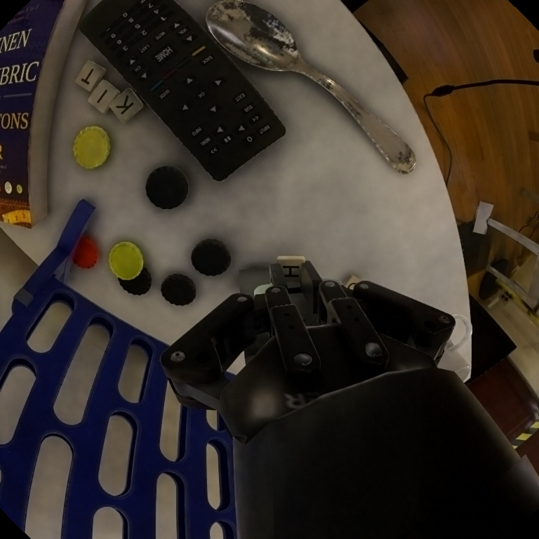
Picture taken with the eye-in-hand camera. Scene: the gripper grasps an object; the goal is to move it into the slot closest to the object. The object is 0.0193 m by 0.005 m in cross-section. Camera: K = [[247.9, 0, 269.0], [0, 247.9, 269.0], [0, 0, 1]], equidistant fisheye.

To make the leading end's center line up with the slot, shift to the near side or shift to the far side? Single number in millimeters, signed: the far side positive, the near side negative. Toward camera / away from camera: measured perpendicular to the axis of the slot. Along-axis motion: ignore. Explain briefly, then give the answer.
Leading end at [290, 281], slot at [291, 290]
Gap along the axis ≈ 10.1 mm
Pushed straight in, it lands at [290, 292]
Its miss has a component of 1.4 px to the near side
Scale that way ≈ 0.82 px/mm
Offset = 1.4 / 0.82 = 1.7 mm
=> 1.7
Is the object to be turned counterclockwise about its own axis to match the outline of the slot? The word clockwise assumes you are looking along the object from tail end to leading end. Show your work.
Across its leading end, its midline runs from [277, 281] to [303, 281]
Matched to the slot, that would run from [277, 282] to [303, 279]
So it's rolled about 12° clockwise
=> Yes
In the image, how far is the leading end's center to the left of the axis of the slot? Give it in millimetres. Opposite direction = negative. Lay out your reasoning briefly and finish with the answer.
Leading end at [290, 281], slot at [291, 290]
Gap along the axis ≈ 10.1 mm
Pushed straight in, it lands at [290, 292]
Its miss has a component of 0.9 px left
Scale that way ≈ 1.33 px/mm
Offset = 0.9 / 1.33 = 0.7 mm
=> 0.7
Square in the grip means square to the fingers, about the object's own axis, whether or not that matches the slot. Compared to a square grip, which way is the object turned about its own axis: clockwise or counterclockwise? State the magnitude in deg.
10° clockwise
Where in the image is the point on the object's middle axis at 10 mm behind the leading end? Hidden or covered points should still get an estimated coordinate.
[290, 269]
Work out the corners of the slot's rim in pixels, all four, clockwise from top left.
[276, 289], [303, 287], [305, 292], [278, 294]
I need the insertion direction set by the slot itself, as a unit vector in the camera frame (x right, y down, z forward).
[0.01, 0.84, 0.54]
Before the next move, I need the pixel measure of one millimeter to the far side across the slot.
0.8
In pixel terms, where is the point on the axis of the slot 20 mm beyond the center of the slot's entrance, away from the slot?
[292, 268]
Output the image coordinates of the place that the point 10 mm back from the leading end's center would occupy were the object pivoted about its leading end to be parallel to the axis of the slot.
[291, 269]
